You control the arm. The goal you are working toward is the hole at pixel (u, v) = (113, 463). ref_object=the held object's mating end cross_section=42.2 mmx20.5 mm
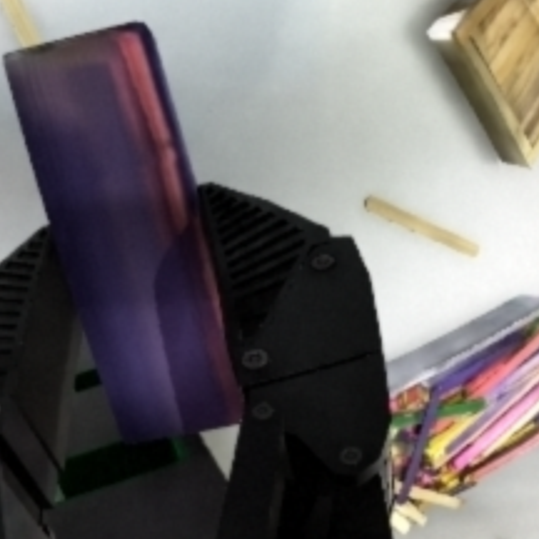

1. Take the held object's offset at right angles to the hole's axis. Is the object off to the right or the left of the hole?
It's off to the right.
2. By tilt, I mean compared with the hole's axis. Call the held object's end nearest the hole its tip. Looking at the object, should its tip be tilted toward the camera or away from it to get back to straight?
toward
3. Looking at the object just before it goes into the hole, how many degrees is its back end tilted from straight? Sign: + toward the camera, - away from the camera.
+5°
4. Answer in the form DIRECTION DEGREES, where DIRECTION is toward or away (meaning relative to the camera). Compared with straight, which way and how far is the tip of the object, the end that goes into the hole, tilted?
away 5
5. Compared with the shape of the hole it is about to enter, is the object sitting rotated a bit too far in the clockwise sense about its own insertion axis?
Yes
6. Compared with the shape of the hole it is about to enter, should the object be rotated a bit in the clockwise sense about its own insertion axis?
No
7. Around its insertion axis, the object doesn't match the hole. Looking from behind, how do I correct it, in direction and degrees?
Counter-clockwise by 16°
